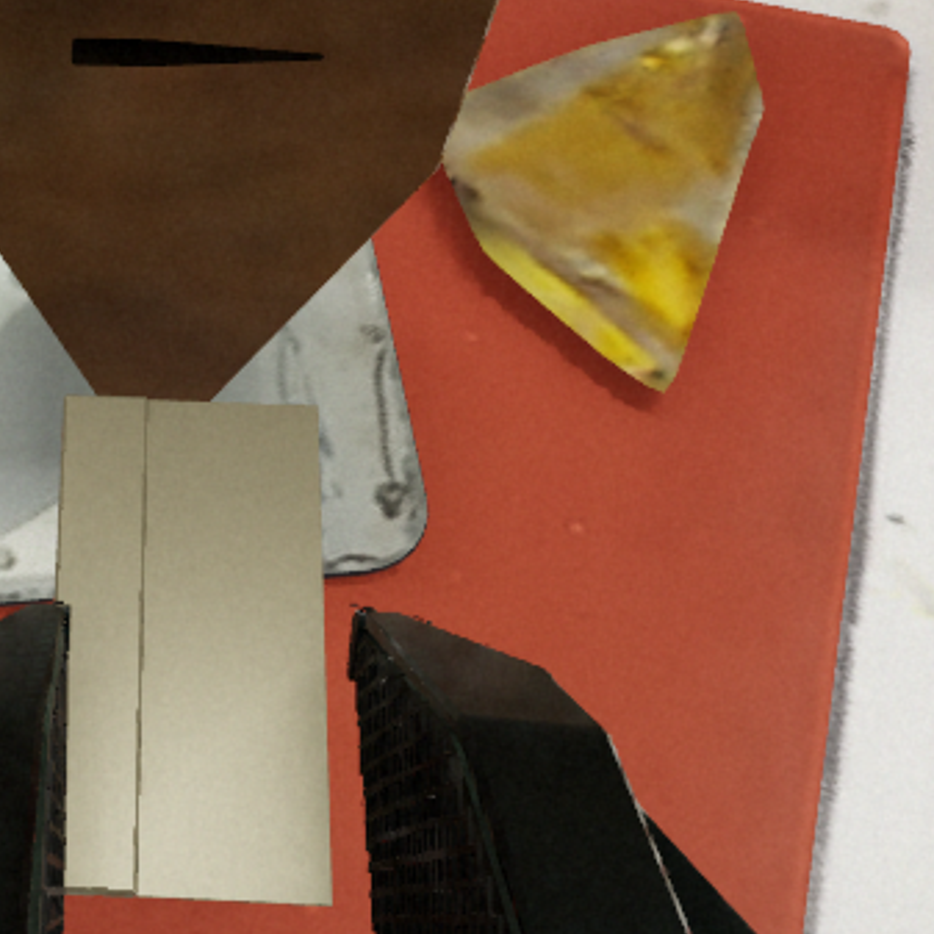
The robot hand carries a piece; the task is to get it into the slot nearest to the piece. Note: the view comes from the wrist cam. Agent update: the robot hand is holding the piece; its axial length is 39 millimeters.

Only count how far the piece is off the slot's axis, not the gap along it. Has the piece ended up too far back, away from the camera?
Yes

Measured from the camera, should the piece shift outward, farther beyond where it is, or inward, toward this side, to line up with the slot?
Inward
